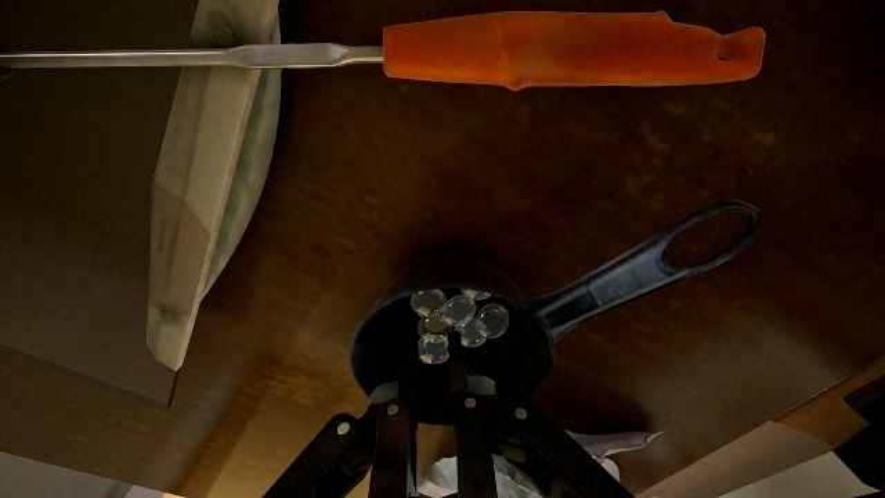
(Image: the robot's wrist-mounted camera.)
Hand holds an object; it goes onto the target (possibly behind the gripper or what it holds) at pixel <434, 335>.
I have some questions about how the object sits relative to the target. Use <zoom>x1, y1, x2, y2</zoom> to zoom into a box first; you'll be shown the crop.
<zoom>370, 250, 510, 390</zoom>
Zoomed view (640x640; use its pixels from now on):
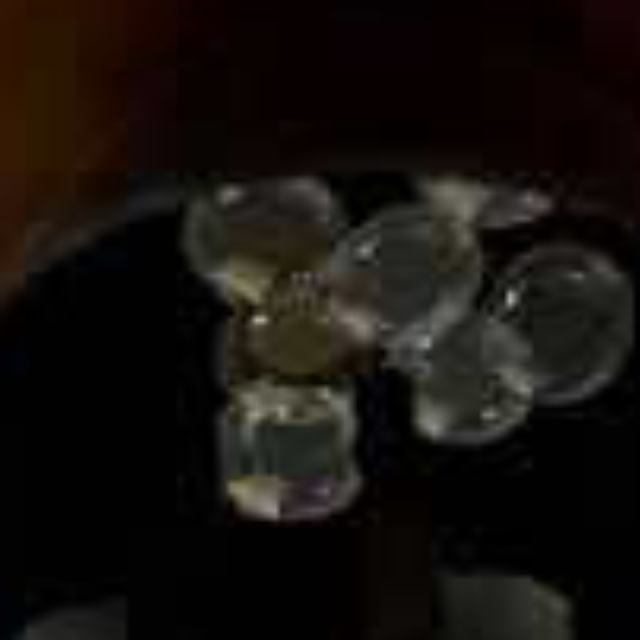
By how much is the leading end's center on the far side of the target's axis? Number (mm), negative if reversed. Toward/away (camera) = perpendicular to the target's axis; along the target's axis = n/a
0.4
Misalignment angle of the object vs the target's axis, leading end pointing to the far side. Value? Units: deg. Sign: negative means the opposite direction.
-2
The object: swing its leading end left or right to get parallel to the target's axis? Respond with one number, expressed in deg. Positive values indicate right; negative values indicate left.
4
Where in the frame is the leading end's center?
(290, 428)
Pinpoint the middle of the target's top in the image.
(291, 391)
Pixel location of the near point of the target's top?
(293, 355)
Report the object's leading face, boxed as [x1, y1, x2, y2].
[212, 373, 367, 480]
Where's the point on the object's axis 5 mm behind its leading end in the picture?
(291, 463)
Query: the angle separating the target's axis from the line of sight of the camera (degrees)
45 degrees
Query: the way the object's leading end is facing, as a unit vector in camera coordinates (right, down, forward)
[-0.04, -0.54, 0.84]
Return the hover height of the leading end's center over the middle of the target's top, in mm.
5.4 mm
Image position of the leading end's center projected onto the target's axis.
(288, 425)
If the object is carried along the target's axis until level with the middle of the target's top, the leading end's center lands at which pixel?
(292, 394)
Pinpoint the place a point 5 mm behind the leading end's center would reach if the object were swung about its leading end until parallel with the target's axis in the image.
(287, 462)
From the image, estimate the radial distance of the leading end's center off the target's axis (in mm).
0.5 mm
